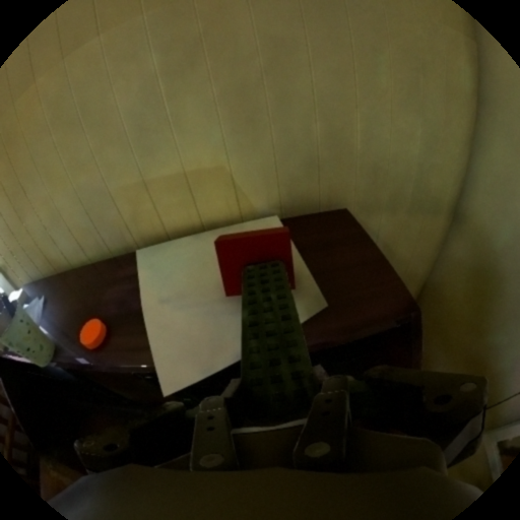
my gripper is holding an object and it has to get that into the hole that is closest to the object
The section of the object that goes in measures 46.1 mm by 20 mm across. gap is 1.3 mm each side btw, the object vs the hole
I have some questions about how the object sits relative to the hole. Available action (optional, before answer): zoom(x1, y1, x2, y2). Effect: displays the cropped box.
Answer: zoom(150, 210, 340, 400)
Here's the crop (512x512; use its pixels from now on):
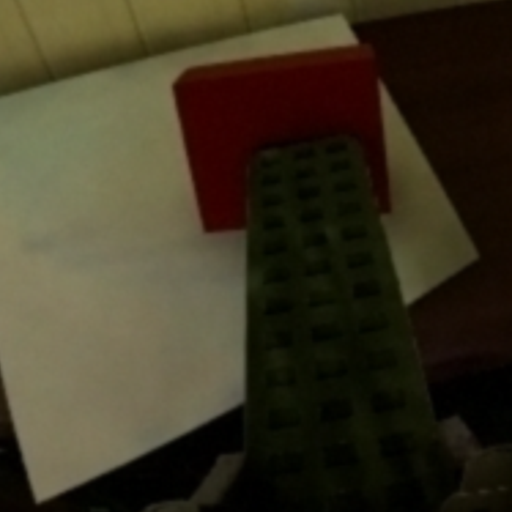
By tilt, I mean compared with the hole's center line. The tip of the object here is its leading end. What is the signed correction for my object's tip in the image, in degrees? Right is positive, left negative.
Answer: 6°
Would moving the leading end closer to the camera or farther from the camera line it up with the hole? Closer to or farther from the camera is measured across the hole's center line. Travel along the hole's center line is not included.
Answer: Farther
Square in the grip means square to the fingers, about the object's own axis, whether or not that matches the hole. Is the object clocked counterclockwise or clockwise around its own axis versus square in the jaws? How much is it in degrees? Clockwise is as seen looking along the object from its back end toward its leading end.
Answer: Clockwise, 1°
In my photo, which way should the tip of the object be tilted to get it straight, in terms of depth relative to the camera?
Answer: Away from the camera
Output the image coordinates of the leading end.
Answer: [306, 159]
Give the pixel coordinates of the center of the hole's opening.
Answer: [309, 162]
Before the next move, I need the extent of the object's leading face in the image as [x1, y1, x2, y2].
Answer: [256, 134, 353, 182]
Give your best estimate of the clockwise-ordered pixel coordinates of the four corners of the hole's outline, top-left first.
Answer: [250, 144], [362, 131], [367, 179], [259, 191]
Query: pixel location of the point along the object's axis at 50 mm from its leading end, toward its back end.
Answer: [315, 236]
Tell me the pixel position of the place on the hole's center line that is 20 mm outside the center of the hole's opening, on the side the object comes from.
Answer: [308, 180]
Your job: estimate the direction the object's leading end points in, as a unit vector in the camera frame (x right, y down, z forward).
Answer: [-0.05, -0.50, 0.86]
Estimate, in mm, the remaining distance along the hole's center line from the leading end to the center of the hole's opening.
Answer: Unclear at this size: about 1 to 29 mm. A closer look would help.
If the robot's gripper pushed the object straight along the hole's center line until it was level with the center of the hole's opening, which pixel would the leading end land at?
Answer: [306, 148]
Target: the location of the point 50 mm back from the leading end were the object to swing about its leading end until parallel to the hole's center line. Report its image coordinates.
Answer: [302, 213]
